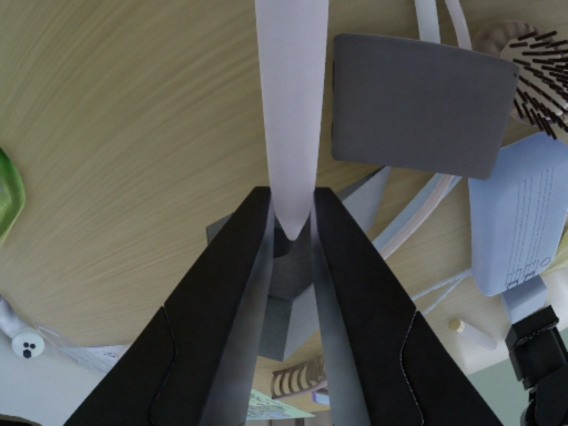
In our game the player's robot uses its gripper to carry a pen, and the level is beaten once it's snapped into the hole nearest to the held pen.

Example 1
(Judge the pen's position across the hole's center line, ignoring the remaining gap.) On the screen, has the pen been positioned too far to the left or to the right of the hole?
It has been positioned too far to the right.
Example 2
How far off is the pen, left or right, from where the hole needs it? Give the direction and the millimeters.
6 mm right
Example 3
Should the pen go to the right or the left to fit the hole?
It should go to the left.
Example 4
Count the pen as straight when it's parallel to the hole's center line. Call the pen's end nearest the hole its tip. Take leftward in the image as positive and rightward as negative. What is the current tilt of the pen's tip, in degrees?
-4°
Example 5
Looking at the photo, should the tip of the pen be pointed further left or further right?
It should be pointed further left.
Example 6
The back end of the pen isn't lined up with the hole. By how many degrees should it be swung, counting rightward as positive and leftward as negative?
+4°
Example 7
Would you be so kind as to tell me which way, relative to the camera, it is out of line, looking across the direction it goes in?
Away from the camera
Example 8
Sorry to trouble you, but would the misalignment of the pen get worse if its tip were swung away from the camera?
Yes
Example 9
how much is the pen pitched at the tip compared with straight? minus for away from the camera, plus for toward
-15°
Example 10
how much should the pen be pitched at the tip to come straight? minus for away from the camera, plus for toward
+15°
